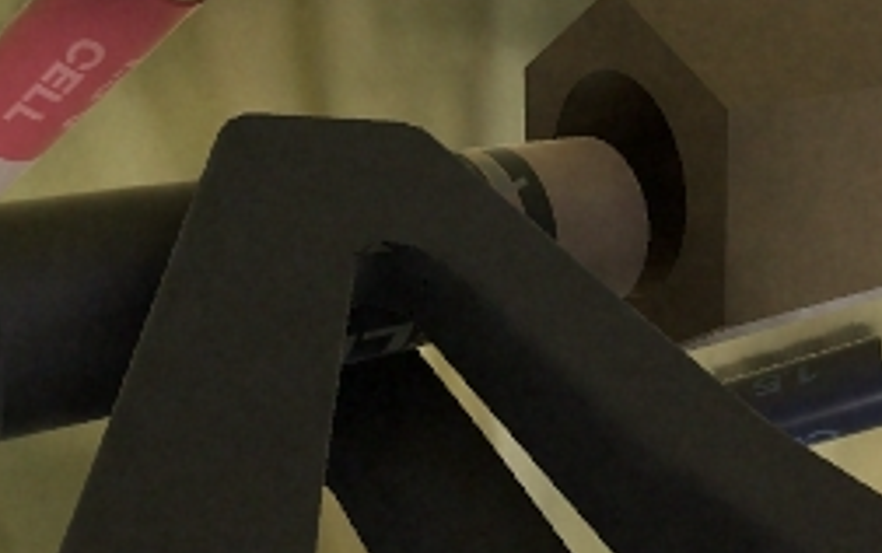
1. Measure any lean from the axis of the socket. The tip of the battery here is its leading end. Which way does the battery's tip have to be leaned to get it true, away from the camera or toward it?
Toward
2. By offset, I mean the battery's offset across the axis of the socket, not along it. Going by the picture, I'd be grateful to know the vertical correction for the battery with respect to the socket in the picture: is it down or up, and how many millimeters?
Up, 3 mm
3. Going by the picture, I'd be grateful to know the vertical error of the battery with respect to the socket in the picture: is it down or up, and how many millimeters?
Down, 3 mm
